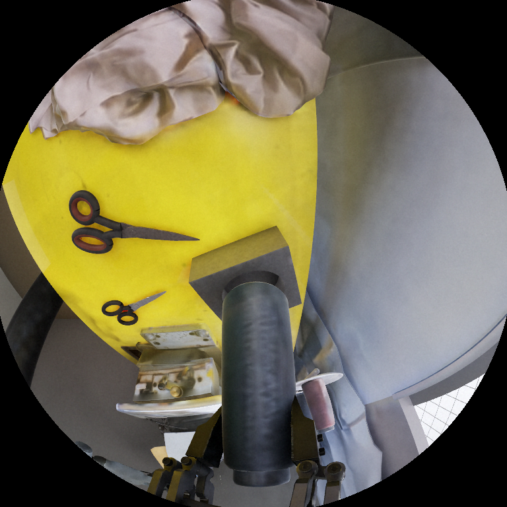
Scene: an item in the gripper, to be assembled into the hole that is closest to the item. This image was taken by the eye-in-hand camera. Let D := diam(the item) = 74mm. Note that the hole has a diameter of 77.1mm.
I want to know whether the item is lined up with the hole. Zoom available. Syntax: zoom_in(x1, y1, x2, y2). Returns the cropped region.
zoom_in(90, 227, 370, 507)
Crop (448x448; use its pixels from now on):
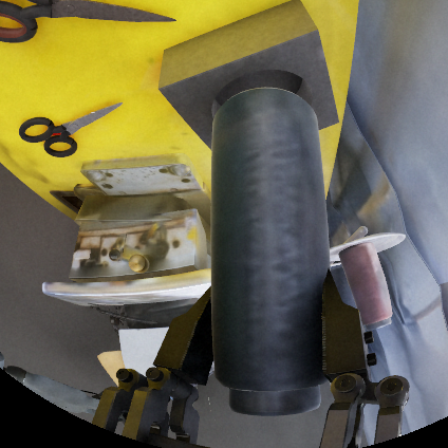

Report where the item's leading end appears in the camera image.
(265, 125)

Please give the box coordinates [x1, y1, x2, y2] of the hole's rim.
[212, 69, 312, 138]

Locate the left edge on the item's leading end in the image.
(217, 131)

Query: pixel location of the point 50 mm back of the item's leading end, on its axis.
(267, 183)

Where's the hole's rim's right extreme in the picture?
(312, 96)

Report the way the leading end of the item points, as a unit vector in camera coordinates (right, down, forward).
[-0.01, -0.47, 0.88]

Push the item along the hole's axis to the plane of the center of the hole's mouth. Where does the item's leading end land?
(261, 108)

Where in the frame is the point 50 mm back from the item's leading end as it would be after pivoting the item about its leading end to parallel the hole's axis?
(279, 187)

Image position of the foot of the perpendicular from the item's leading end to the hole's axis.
(267, 125)

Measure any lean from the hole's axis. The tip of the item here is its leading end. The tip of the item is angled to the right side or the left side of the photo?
It is angled to the right side.

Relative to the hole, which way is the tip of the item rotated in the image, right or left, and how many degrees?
Right, 8 degrees

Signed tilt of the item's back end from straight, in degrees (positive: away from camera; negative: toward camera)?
-9°

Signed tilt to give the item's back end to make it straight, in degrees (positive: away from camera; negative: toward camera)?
+9°
